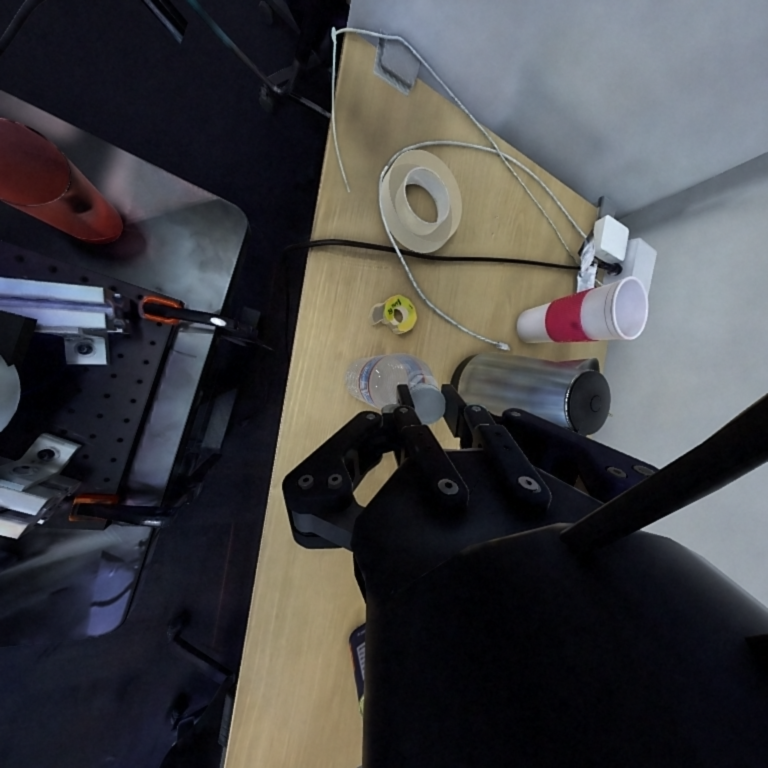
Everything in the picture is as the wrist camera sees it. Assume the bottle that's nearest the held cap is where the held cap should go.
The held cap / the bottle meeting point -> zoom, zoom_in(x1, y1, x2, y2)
zoom_in(360, 330, 460, 430)
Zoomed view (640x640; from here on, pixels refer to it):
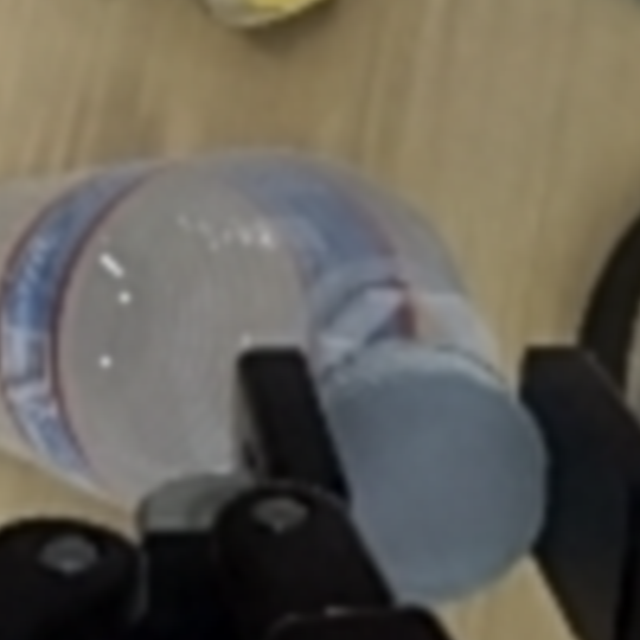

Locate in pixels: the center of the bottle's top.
x=425, y=377

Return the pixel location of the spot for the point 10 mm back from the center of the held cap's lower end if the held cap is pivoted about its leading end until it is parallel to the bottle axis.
x=451, y=471

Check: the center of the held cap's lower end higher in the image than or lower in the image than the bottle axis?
Lower

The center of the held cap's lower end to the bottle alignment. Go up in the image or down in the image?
Up

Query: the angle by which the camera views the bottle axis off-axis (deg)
32

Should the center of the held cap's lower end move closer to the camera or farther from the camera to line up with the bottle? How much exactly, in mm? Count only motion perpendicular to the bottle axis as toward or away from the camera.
10 mm farther

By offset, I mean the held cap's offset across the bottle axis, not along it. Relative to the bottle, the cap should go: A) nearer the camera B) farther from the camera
B

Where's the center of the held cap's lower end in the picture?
x=404, y=458

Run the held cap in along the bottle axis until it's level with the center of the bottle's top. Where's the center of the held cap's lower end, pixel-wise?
x=340, y=441

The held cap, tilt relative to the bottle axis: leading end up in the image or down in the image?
Up

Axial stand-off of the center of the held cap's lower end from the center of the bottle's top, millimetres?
16 mm

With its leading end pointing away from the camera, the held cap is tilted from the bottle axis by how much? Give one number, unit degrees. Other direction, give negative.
17

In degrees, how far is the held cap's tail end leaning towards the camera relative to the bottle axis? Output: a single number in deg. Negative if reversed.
17
